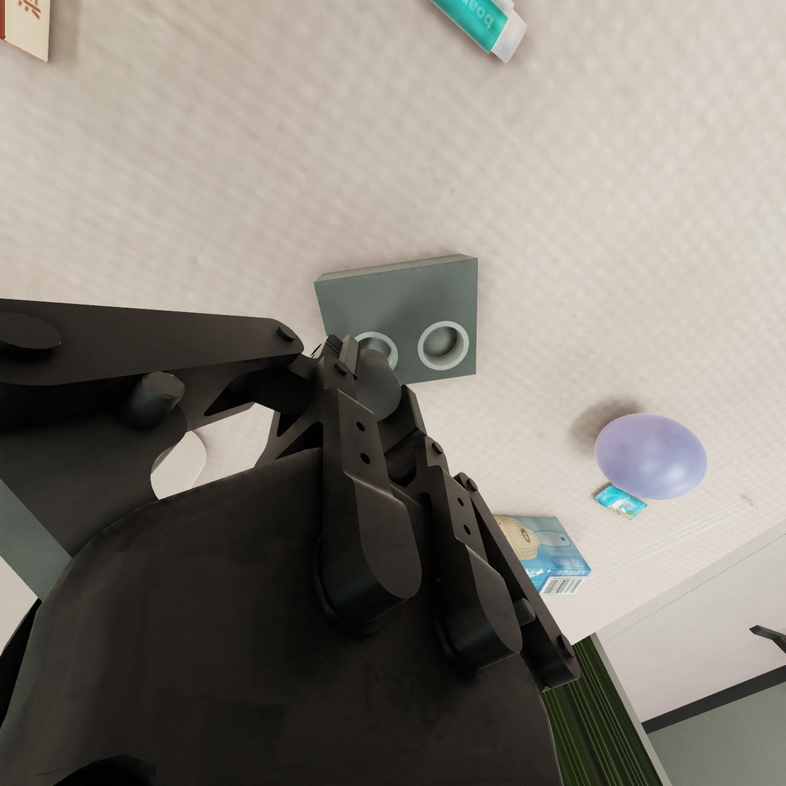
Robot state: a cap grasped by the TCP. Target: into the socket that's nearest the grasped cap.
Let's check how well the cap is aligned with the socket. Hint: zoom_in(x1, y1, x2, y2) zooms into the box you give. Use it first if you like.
zoom_in(330, 310, 430, 410)
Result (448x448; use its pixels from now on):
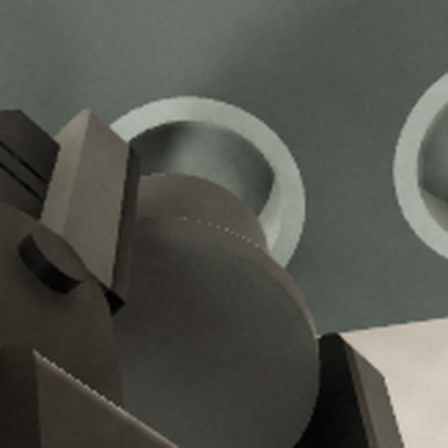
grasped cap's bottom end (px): (176, 255)
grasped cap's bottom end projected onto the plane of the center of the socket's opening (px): (176, 197)
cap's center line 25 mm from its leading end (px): (164, 368)
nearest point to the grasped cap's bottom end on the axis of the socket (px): (191, 269)
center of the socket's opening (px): (189, 210)
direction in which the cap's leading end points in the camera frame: [-0.02, -0.52, 0.85]

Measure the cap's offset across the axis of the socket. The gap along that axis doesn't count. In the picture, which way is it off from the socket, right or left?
left

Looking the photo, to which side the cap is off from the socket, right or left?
Left
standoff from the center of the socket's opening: 18.0 mm

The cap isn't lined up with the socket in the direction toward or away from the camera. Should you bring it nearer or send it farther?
Farther

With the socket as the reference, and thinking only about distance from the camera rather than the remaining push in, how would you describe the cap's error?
Closer to the camera than the target

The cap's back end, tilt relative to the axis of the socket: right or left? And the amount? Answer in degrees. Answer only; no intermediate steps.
left, 3.0°

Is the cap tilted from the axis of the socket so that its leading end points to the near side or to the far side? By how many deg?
near side, 2.3°

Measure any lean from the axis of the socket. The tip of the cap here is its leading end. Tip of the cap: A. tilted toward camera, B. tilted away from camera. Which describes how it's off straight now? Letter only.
A
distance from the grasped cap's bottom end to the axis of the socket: 2.4 mm
